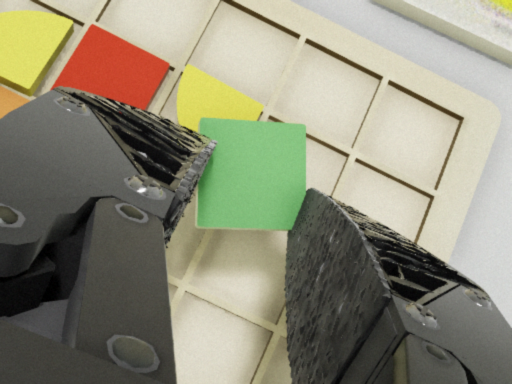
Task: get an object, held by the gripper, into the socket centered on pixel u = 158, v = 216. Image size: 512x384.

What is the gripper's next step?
Swing the object's tail end 4° up in the image, pivoting on its lower end. Roll it 24° clockwise, as seen from its tail end. Shift the object 21 mm left and 5 mm down in the image. Then slide it straight in.
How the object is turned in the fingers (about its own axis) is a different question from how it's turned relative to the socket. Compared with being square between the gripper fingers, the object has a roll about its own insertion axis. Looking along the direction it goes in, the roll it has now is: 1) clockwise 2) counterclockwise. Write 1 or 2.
2
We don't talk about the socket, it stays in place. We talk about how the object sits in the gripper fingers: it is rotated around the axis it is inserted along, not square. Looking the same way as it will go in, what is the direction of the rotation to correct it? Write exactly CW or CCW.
CW
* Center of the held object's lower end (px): (249, 177)
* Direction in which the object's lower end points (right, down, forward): [-0.20, 0.15, 0.97]
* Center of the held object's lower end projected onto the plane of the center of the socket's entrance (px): (232, 202)
